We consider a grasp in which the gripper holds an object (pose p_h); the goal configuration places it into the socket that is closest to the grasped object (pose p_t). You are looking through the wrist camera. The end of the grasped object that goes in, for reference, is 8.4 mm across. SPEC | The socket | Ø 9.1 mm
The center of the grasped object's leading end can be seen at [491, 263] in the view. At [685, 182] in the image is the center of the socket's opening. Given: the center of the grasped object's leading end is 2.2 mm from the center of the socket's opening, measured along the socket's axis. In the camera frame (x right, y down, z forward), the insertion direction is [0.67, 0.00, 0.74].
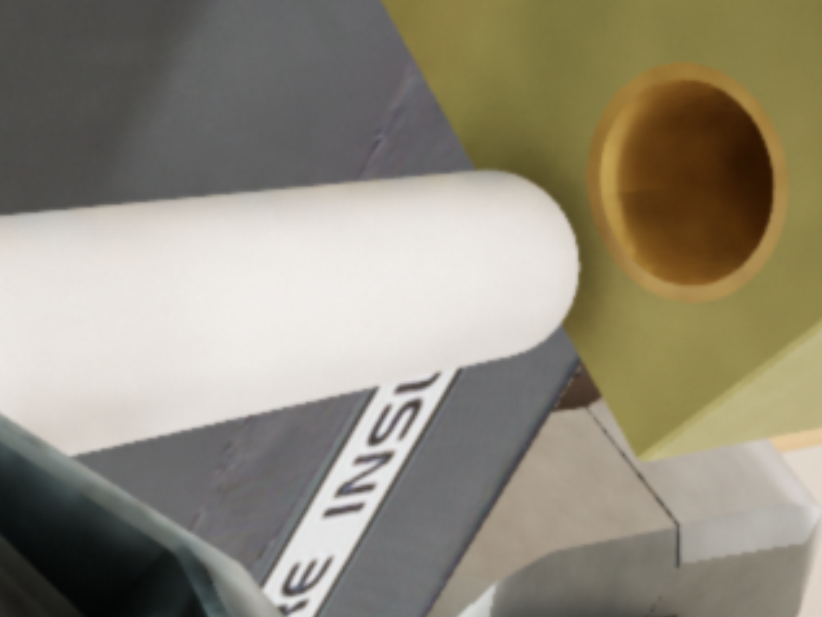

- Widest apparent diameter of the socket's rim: 207 px
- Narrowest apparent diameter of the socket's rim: 172 px
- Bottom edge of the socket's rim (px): [698, 285]
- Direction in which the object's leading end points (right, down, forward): [0.43, 0.03, 0.90]
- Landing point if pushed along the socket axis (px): [521, 259]
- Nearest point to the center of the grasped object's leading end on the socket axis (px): [656, 185]
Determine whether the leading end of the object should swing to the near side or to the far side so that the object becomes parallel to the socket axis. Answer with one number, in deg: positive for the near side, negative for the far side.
16.7
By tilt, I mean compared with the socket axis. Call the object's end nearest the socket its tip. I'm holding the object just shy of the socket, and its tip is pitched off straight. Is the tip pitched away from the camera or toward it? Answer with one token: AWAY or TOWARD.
AWAY
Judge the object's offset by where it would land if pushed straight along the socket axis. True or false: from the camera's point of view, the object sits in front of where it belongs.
False
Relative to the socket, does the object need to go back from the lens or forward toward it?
Forward toward the lens, 9.4 mm.
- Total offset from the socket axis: 9.7 mm
